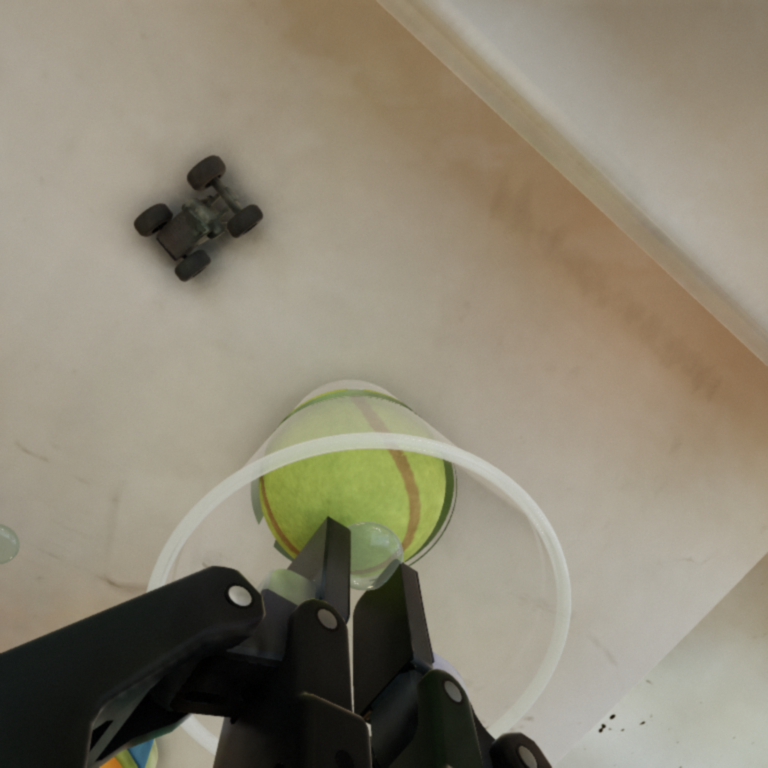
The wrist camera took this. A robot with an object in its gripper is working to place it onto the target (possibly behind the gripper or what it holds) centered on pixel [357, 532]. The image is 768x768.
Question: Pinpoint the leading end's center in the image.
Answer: (365, 550)
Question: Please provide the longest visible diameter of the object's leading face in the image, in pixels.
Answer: 70 px
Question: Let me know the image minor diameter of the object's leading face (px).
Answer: 61 px
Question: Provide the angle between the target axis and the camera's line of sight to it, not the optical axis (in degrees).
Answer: 33 degrees
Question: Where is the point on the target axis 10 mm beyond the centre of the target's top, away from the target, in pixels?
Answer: (359, 553)
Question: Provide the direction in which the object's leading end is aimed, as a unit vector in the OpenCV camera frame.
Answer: [-0.06, -0.27, 0.96]
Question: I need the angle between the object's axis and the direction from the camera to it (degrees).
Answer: 33 degrees
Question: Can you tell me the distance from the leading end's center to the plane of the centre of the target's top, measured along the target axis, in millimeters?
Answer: 5.9 mm
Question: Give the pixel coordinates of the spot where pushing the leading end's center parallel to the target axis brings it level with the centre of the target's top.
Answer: (364, 538)
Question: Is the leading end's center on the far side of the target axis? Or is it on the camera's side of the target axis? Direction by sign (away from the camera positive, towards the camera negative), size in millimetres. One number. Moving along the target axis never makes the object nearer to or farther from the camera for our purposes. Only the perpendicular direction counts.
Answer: +2.2
